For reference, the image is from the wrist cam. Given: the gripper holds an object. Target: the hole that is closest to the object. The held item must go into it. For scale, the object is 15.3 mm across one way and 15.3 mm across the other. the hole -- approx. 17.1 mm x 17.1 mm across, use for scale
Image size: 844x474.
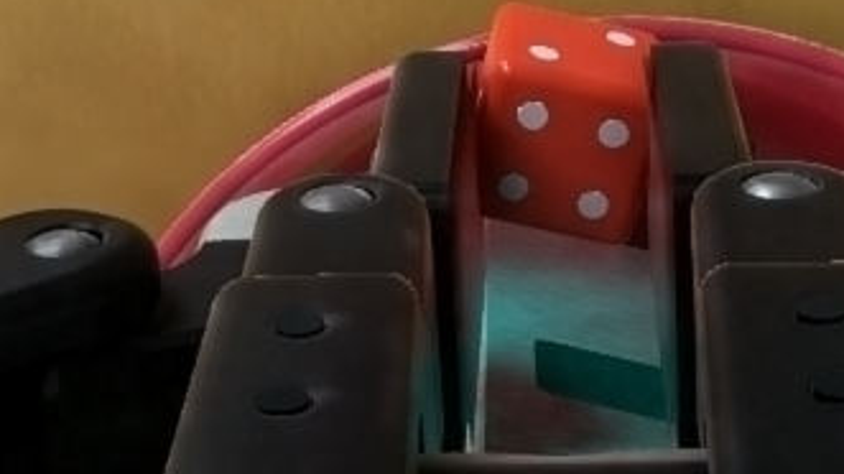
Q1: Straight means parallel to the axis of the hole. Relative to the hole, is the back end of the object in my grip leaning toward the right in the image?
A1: Yes
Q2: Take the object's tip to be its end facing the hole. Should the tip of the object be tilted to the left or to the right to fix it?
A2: The tip should be tilted to the right.
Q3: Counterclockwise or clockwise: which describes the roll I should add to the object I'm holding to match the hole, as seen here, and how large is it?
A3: Clockwise, 3°.
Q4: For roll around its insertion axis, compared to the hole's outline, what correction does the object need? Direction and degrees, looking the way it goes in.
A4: Clockwise 3°
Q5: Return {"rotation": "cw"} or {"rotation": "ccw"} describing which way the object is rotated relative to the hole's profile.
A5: {"rotation": "ccw"}
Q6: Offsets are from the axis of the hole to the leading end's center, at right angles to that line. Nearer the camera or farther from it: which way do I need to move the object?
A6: Farther from it.
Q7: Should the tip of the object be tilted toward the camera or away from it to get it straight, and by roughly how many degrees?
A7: Toward the camera, 15°
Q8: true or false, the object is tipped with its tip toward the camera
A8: false
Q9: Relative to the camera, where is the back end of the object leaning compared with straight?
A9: Toward the camera
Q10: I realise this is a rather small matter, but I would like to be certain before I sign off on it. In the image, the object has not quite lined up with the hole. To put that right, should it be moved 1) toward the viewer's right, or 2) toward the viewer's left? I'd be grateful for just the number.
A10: 1
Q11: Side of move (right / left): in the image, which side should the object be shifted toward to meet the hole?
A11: Right
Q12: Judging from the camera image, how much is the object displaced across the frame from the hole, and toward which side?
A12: 11 mm toward the left
